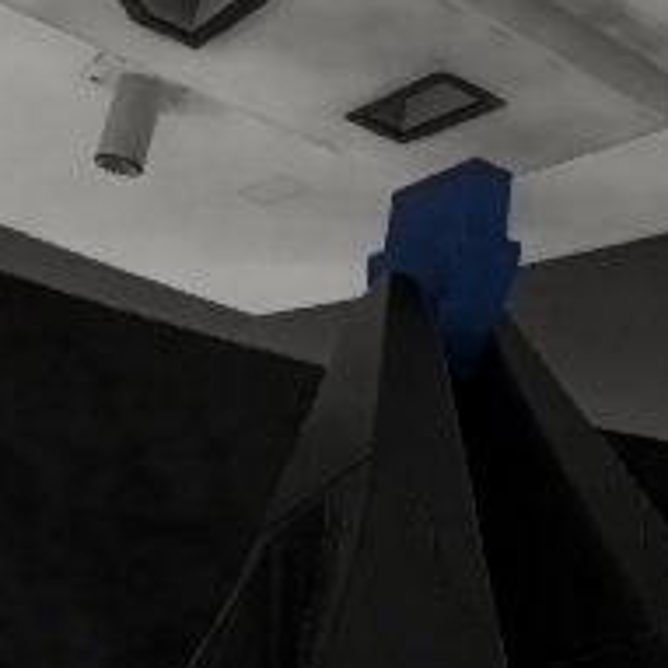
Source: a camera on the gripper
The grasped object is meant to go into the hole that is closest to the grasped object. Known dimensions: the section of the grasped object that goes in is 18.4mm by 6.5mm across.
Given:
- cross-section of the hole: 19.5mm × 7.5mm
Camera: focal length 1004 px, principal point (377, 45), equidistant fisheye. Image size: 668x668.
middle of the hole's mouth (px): (421, 110)
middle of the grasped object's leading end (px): (450, 182)
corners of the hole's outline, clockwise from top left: (360, 118), (444, 81), (487, 102), (401, 136)
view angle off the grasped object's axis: 66 degrees
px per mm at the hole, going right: 7.2

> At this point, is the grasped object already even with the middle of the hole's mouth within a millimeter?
no
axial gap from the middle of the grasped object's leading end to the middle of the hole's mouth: 10.0 mm
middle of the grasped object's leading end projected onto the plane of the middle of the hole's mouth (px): (460, 116)
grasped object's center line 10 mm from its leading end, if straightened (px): (440, 252)

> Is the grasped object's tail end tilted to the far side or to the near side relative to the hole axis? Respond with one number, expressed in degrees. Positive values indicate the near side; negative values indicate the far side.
+2

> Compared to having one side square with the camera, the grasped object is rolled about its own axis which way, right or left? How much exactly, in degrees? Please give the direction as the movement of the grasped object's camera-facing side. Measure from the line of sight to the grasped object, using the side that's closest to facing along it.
36 degrees right

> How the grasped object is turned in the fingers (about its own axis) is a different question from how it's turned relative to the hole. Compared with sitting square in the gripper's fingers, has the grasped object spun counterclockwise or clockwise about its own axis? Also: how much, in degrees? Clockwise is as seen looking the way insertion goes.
7 degrees clockwise

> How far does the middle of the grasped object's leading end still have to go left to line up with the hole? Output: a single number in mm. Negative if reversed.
+5.5
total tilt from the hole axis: 3 degrees
